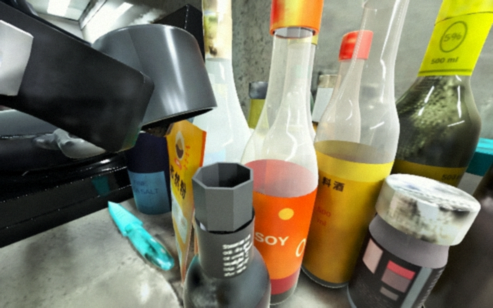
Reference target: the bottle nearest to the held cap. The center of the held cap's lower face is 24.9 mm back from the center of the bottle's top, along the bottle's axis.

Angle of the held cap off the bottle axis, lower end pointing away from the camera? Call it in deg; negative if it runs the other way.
-12

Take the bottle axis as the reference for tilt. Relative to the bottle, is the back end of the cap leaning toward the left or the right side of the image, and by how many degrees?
Toward the left side, 15 degrees

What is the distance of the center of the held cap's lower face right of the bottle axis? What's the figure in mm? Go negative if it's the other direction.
-18.0

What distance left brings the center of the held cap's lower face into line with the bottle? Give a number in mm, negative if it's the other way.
-18.0

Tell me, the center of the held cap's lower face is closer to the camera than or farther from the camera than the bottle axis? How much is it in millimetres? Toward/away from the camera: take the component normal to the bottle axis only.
Closer, 1.4 mm

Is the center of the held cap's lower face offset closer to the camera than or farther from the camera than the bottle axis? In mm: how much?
Closer, 1.4 mm

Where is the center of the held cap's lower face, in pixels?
(174, 120)

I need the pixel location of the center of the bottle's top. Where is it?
(224, 173)

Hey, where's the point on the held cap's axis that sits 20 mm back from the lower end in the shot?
(153, 64)

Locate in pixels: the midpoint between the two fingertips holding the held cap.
(164, 117)

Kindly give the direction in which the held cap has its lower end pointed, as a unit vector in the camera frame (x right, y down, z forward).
[0.27, 0.94, 0.22]

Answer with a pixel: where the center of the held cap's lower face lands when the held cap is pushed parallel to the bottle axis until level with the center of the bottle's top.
(182, 179)
